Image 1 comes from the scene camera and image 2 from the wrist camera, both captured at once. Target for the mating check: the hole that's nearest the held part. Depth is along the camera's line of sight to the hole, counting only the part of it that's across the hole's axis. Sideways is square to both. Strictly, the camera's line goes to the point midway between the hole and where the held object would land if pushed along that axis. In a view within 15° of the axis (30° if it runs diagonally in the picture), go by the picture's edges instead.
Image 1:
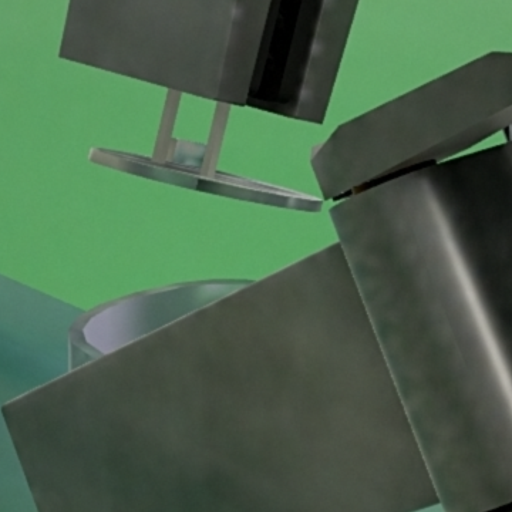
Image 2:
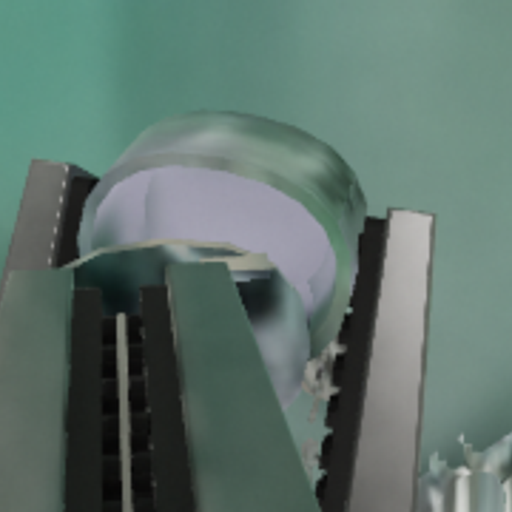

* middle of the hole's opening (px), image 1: (205, 326)
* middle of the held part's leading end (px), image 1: (205, 185)
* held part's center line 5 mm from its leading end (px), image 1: (217, 135)
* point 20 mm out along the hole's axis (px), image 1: (206, 132)
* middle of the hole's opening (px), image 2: (209, 267)
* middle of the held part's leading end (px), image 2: (166, 346)
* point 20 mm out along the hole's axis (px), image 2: (146, 384)
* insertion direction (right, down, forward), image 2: [0.28, -0.37, 0.89]
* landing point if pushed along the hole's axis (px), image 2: (209, 266)
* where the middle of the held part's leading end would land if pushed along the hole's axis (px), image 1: (204, 326)

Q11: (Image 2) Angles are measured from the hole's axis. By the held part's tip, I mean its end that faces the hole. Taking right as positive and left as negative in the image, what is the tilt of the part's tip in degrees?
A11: -17°

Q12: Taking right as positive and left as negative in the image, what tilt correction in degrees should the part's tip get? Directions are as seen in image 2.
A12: 17°

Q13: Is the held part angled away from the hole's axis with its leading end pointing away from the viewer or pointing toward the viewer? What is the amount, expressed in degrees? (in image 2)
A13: away, 10°

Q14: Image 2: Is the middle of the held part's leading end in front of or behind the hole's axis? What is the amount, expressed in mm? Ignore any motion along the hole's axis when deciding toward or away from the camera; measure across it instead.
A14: in front, 0.1 mm
